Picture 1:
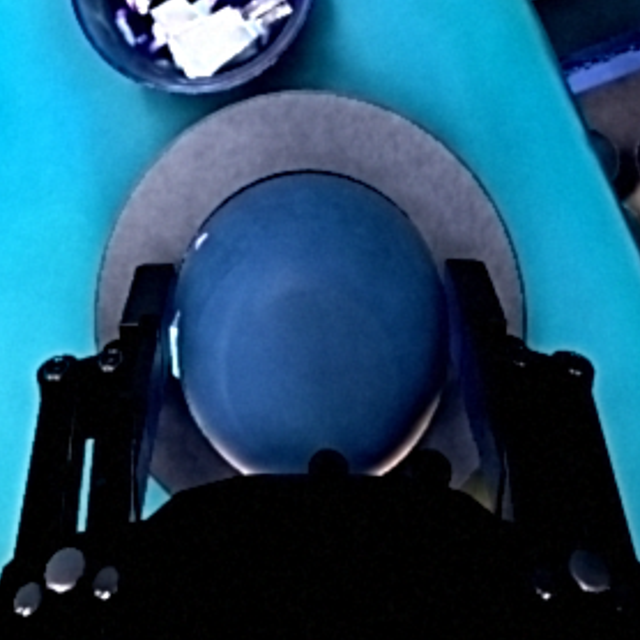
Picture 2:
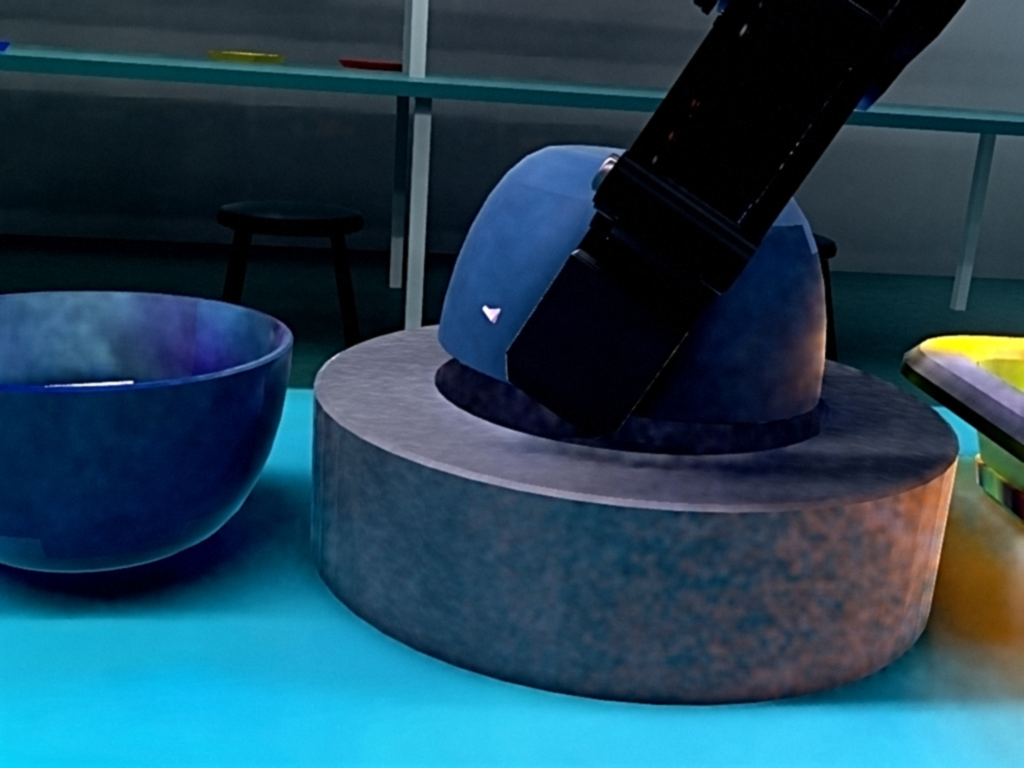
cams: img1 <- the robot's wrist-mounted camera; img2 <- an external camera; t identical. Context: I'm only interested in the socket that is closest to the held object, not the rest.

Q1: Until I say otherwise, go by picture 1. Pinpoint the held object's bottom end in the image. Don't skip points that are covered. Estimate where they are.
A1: [309, 311]

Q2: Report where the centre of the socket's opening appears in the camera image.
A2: [308, 311]

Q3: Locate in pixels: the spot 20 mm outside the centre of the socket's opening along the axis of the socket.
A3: [309, 339]

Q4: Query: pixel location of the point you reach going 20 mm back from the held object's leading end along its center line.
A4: [312, 348]

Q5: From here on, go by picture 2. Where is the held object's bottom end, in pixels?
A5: [626, 361]

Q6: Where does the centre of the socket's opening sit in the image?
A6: [630, 388]

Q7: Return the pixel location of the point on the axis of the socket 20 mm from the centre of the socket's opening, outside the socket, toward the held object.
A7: [642, 267]

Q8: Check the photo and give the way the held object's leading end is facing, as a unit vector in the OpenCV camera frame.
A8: [-0.14, 0.95, 0.27]

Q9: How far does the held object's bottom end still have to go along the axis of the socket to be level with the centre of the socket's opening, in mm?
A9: 4.5 mm

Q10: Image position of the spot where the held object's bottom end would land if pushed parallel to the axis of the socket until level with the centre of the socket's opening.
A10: [623, 387]

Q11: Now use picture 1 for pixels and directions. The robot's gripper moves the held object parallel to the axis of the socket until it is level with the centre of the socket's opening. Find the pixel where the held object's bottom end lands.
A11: [309, 306]

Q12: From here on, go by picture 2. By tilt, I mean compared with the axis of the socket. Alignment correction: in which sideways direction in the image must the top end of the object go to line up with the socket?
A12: Left

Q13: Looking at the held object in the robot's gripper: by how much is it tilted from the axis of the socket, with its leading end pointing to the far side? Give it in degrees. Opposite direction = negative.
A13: -1

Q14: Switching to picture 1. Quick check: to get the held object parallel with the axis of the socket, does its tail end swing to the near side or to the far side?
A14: near side

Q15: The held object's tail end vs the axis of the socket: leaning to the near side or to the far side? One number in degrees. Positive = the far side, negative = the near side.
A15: +4
